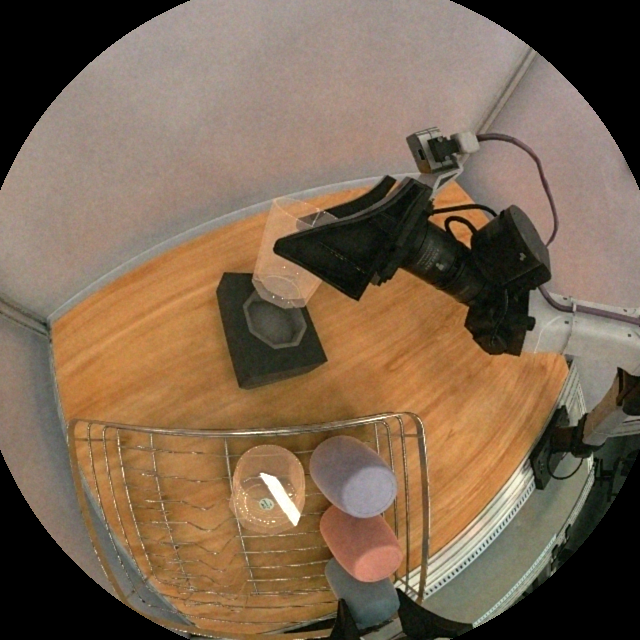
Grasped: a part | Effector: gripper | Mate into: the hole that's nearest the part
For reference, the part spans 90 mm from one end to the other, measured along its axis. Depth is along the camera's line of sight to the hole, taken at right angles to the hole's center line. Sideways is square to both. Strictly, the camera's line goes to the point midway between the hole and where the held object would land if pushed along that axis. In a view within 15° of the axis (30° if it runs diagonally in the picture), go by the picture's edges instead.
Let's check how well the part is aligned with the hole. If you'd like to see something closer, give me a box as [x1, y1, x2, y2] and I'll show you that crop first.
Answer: [180, 210, 370, 400]
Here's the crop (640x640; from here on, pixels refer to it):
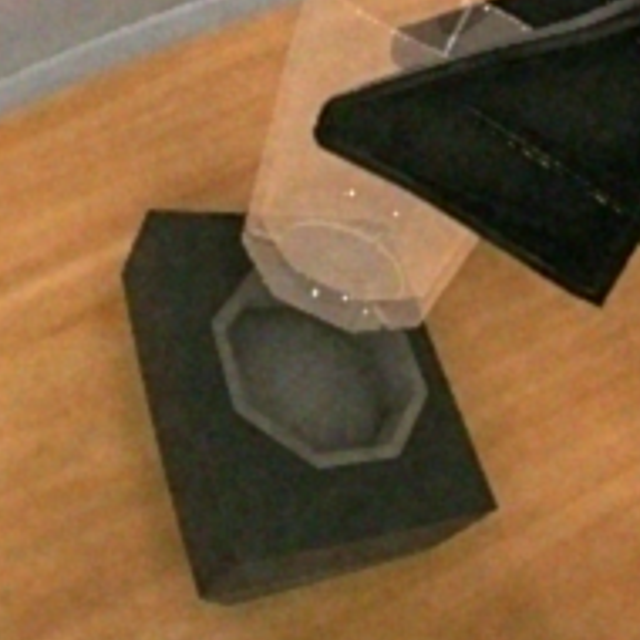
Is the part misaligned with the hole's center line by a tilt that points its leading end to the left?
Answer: No
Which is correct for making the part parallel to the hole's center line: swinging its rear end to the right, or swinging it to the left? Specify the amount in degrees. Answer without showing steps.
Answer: 13° right
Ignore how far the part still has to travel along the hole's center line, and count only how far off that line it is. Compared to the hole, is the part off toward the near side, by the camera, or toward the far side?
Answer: Toward the far side, 14 mm.
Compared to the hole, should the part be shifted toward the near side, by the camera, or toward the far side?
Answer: Toward the near side, 14 mm.
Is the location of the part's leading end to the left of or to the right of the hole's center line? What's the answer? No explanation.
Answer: Left
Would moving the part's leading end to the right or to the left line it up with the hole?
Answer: Right
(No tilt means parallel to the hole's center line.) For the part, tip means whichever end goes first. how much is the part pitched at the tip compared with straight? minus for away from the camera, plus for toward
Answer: +10°
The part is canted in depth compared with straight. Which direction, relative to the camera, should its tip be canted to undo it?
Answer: Away from the camera
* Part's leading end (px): (340, 266)
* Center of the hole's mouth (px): (324, 359)
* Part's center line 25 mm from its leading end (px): (367, 204)
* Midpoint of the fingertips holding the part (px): (373, 49)
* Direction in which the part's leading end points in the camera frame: [-0.43, 0.70, 0.57]
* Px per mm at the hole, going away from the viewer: 2.2
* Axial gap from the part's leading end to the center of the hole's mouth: 25 mm
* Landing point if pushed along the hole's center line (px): (307, 307)
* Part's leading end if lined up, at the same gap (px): (358, 320)
